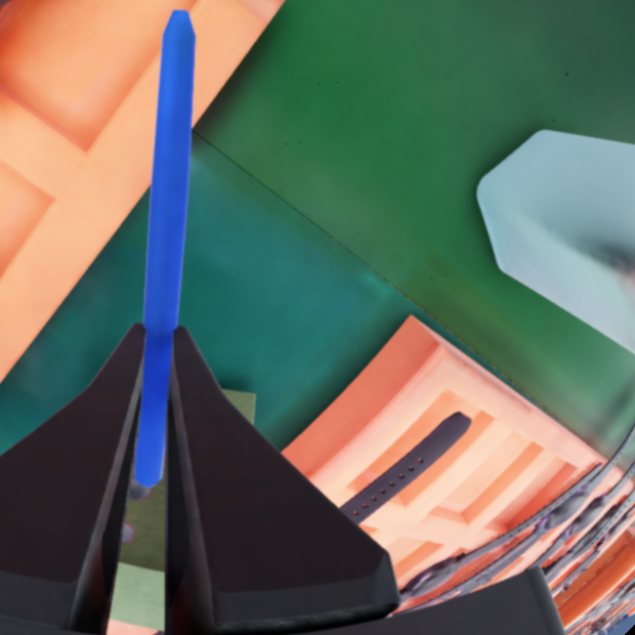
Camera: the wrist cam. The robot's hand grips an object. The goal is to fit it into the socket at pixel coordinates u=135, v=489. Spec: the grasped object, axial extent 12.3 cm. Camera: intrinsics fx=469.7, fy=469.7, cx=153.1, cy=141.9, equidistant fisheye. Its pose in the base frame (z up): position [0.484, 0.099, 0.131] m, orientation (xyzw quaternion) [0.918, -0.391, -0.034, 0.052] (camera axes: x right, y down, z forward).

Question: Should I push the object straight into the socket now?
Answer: Not yet. Shift the object 3.4 mm left and 9.2 mm farther from the camera. Then push it straight in.
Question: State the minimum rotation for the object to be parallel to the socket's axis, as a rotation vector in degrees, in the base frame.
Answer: [-1, 1, -1]
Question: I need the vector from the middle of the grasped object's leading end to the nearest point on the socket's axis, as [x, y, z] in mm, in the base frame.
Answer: [-2.0, 2.5, -9.3]
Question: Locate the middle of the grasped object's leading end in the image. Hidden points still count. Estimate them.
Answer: (147, 480)
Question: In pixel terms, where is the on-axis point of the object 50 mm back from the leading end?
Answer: (158, 342)
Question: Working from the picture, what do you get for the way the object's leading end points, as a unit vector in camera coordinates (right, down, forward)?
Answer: [-0.06, 0.99, 0.15]
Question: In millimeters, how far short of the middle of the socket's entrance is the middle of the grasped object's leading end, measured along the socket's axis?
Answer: 15.2 mm
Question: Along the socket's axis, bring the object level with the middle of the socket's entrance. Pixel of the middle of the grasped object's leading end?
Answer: (144, 510)
